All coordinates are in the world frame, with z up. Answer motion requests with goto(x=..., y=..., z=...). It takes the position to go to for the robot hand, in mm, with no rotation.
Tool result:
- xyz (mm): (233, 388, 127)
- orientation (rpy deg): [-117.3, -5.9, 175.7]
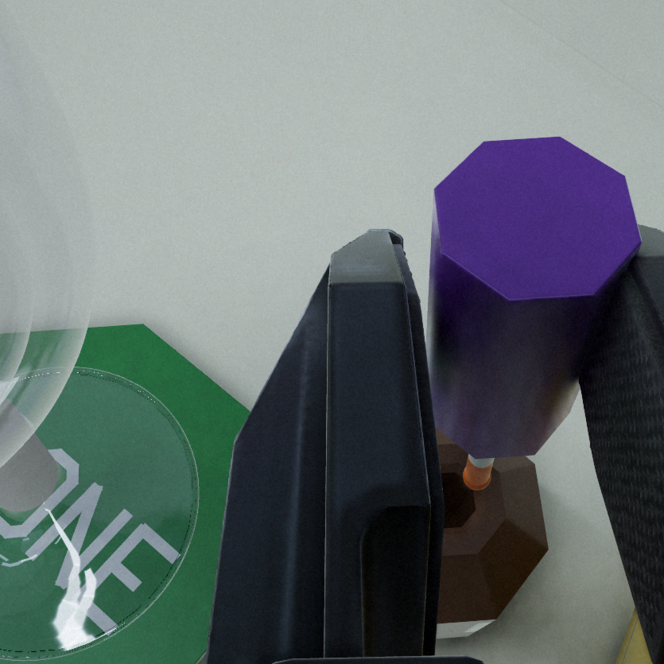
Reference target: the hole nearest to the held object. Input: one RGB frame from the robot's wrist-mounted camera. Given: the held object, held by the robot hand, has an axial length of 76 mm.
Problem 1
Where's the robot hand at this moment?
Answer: (233, 388, 127)
